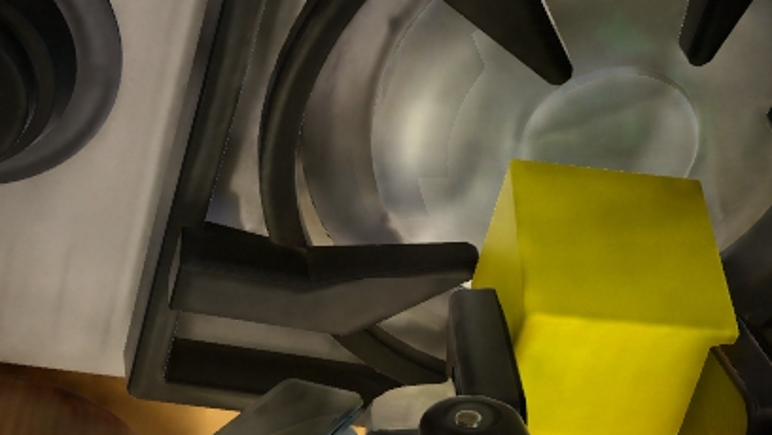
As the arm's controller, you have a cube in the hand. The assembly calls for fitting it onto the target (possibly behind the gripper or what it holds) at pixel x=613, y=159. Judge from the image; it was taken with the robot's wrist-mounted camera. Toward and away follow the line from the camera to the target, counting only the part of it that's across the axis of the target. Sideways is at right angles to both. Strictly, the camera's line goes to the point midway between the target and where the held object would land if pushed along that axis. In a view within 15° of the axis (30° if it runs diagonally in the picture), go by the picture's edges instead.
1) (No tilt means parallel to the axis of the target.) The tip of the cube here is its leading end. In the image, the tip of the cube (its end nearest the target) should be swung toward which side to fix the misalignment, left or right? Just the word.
left
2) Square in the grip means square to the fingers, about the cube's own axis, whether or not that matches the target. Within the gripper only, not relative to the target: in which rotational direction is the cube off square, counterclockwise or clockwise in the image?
Clockwise
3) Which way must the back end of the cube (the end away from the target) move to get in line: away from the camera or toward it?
Toward it
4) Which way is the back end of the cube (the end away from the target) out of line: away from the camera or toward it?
Away from the camera
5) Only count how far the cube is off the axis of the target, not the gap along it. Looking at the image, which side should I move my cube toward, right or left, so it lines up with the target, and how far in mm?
Right, 9.6 mm
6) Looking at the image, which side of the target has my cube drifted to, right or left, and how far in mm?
Left, 9.6 mm
